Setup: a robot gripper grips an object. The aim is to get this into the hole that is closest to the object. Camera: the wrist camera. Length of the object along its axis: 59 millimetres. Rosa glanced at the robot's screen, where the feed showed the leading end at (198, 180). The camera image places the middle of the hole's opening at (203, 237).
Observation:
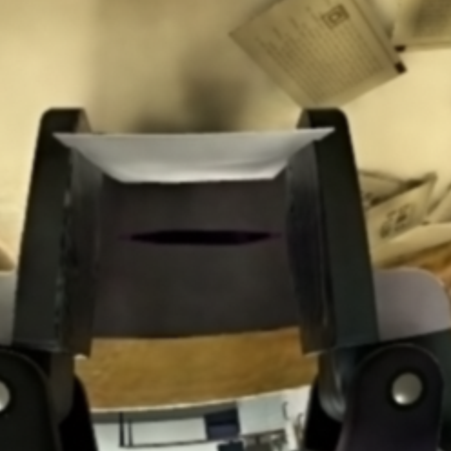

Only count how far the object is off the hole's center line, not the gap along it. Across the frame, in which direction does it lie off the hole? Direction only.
left
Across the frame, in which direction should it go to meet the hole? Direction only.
right
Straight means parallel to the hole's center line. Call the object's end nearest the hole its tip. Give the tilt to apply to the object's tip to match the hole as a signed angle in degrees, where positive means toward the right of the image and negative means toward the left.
-15°
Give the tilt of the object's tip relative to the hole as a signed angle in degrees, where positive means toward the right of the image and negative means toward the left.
+15°
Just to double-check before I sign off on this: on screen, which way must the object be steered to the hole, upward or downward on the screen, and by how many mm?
Downward, 13.2 mm
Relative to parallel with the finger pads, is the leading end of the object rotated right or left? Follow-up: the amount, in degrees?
3° right
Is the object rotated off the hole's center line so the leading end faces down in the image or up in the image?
up
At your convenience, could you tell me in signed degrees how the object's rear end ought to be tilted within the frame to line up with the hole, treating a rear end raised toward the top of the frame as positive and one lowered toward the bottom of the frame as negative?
+9°
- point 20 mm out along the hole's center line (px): (225, 225)
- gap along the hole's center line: 10.0 mm
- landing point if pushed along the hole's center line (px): (190, 189)
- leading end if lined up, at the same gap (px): (213, 232)
